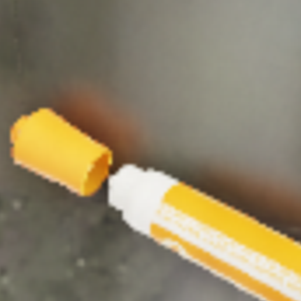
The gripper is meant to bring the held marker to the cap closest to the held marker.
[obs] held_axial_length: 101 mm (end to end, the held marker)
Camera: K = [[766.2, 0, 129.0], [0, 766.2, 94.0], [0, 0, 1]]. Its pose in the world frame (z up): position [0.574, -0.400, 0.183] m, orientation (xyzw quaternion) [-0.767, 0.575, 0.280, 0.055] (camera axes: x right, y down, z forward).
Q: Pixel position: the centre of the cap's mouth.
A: [97, 173]
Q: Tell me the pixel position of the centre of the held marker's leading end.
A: [109, 179]
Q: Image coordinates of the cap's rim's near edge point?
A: [89, 168]
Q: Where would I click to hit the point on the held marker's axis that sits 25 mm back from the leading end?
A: [183, 218]
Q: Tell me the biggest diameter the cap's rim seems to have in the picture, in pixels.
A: 47
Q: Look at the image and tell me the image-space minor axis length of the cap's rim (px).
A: 17
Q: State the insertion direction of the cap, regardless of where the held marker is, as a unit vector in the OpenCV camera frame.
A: [-0.83, -0.43, 0.36]
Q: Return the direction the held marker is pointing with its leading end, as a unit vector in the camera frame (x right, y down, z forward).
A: [-0.81, -0.38, 0.45]
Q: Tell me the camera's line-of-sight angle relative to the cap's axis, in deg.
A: 69
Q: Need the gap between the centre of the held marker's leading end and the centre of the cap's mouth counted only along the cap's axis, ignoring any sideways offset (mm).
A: 4
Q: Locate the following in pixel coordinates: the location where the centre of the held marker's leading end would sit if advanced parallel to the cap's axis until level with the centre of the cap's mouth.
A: [97, 172]
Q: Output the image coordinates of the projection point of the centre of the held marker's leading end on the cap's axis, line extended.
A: [109, 180]
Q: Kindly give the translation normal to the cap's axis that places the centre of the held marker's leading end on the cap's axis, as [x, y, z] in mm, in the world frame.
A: [-0.3, 0.0, 0.2]
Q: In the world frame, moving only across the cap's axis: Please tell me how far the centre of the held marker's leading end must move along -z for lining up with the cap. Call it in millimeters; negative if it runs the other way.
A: 0
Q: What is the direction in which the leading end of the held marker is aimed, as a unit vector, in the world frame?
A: [0.03, 1.00, -0.07]
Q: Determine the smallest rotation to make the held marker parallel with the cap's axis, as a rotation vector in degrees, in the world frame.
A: [4, 0, -4]
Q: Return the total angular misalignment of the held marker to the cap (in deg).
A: 6
